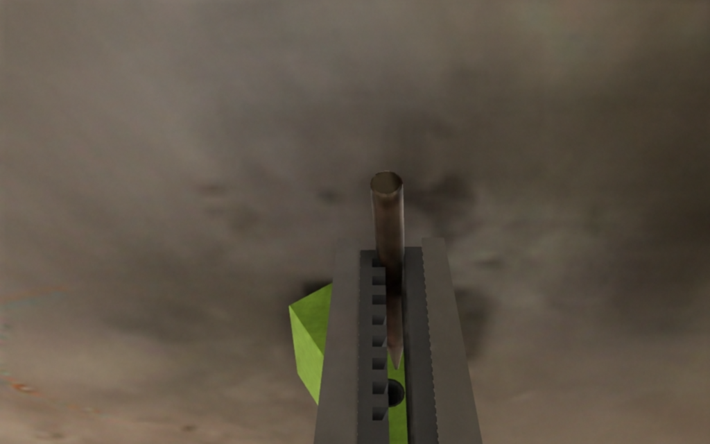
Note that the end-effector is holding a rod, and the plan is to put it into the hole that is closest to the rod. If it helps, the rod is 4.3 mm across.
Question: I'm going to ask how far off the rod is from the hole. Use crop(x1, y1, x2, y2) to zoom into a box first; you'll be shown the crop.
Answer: crop(320, 244, 520, 444)
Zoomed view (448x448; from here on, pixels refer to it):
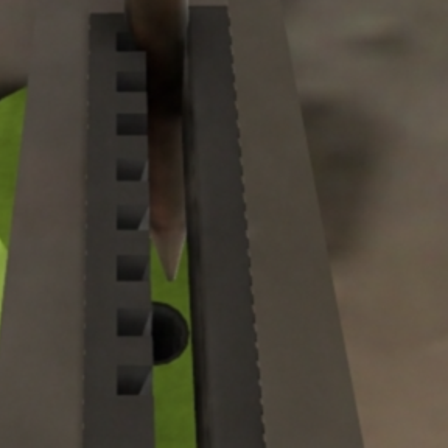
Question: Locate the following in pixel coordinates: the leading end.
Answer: (170, 277)
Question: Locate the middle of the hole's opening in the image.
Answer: (154, 333)
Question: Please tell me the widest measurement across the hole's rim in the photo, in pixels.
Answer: 61
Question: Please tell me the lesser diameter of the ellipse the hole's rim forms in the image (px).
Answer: 55
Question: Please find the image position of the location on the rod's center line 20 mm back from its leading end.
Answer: (165, 185)
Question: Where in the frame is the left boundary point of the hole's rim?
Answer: (123, 330)
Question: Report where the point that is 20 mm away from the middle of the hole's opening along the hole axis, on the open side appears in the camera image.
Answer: (161, 221)
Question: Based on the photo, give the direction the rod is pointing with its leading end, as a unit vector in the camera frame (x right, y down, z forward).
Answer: [0.07, 0.54, 0.84]
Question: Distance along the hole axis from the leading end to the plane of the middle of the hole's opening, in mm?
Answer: 3.9 mm
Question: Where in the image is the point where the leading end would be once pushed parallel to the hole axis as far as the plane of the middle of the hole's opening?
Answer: (169, 298)
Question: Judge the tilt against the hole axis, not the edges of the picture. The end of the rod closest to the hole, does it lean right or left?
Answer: It leans right.
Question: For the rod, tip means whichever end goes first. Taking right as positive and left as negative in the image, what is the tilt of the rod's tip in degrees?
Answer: 3°
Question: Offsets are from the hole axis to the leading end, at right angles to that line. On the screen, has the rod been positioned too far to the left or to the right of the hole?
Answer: It has been positioned too far to the right.
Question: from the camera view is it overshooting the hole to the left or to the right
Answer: to the right
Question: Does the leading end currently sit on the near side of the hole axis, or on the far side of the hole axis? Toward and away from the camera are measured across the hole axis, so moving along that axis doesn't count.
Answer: far side
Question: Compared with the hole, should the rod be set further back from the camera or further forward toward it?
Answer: Further forward
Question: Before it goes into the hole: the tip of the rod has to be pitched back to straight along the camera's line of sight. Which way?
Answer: Toward the lens
